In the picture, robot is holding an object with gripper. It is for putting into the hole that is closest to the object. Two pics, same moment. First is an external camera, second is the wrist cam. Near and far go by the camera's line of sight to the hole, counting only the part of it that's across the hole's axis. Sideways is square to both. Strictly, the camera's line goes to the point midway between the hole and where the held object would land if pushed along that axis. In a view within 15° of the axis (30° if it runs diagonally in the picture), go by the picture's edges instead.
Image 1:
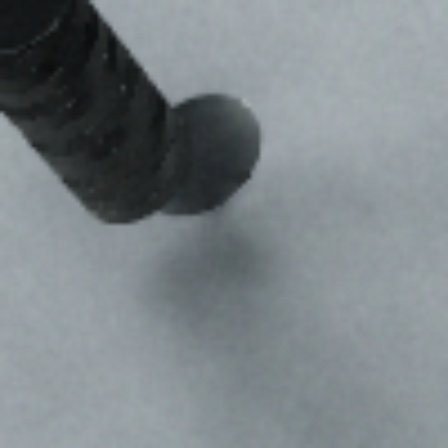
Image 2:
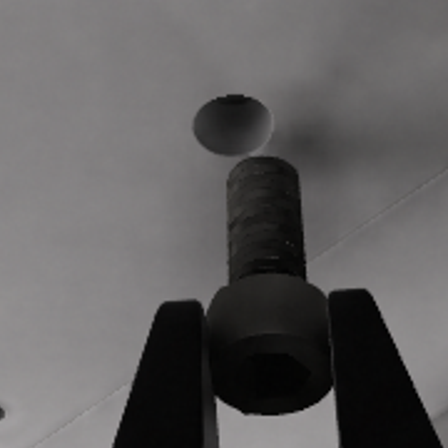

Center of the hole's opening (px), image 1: (196, 153)
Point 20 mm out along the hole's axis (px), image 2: (236, 254)
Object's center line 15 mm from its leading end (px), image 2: (267, 276)
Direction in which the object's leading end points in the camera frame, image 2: [0.02, -0.70, 0.72]
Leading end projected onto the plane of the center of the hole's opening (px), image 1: (176, 214)
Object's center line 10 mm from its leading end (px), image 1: (63, 78)
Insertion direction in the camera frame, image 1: [0.49, 0.65, 0.58]
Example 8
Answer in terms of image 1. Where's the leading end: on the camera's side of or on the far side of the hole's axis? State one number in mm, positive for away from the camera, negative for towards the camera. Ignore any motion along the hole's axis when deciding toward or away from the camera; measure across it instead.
-3
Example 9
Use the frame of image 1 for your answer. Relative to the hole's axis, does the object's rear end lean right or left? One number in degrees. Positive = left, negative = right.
-0.8
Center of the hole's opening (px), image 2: (233, 126)
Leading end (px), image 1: (137, 168)
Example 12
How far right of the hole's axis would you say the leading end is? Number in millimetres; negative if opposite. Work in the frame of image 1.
-4
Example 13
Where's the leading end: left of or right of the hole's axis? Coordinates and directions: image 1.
Left
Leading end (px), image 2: (262, 179)
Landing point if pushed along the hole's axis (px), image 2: (261, 147)
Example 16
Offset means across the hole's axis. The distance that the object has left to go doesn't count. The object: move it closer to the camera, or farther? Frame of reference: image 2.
Closer
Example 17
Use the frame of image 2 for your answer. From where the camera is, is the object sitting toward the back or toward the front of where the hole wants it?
back
